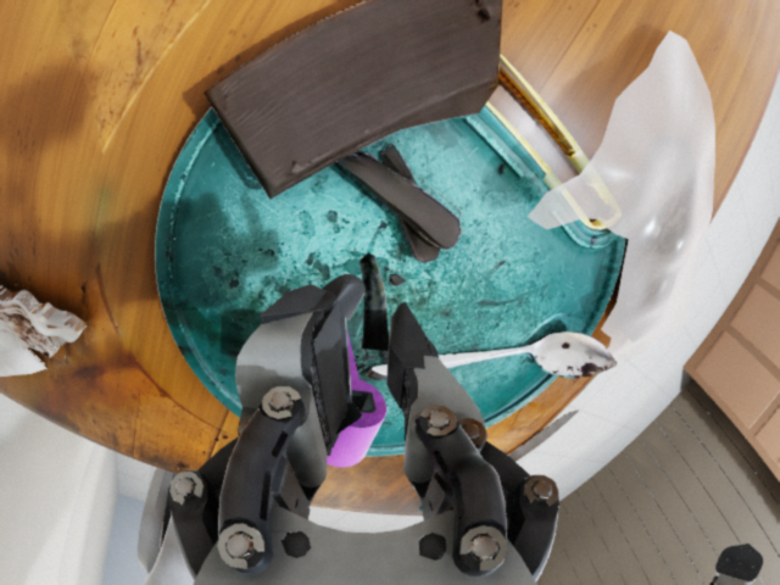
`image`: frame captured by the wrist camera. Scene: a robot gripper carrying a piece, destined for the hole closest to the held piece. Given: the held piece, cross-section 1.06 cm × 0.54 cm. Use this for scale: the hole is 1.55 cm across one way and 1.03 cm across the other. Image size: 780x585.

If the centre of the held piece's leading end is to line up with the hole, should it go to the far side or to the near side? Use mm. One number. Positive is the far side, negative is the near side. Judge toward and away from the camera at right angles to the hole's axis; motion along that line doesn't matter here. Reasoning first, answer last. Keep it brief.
Leading end at (375, 347), hole at (353, 400)
Gap along the axis ≈ 30.4 mm
Pushed straight in, it lands at (354, 400)
Its miss has a component of 0.8 px to the far side
Scale that way ≈ 1.61 px/mm
Offset = 0.8 / 1.61 = 0.5 mm
Final answer: -0.5

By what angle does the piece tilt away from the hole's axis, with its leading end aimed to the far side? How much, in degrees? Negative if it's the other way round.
11

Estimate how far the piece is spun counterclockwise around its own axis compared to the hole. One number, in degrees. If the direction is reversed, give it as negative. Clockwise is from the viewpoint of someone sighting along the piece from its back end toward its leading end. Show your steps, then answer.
Across its leading end, its midline runs from (361, 346) to (389, 347)
Matched to the hole, that would run from (361, 349) to (389, 345)
So it's rolled about 16° clockwise
Final answer: -16

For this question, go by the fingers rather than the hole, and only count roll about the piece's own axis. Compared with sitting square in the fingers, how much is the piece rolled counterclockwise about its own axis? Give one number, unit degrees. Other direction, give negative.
-6

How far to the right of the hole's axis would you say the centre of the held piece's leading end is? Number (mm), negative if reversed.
0.0

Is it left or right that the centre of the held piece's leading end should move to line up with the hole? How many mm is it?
0.0 mm

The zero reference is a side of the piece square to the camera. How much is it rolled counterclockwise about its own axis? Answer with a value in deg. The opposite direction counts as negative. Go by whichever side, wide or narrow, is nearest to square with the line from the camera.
-9

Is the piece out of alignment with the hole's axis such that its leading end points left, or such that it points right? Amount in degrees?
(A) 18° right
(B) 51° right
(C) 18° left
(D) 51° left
A

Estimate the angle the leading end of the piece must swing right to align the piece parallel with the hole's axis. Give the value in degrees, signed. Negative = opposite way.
-18

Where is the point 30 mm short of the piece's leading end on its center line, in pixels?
(371, 280)

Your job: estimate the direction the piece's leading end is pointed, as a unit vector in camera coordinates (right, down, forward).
[0.02, 0.82, 0.57]

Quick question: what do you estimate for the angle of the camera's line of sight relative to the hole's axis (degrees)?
45°

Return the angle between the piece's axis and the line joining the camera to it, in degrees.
47°

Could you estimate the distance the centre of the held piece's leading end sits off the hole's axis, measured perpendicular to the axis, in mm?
0.5 mm
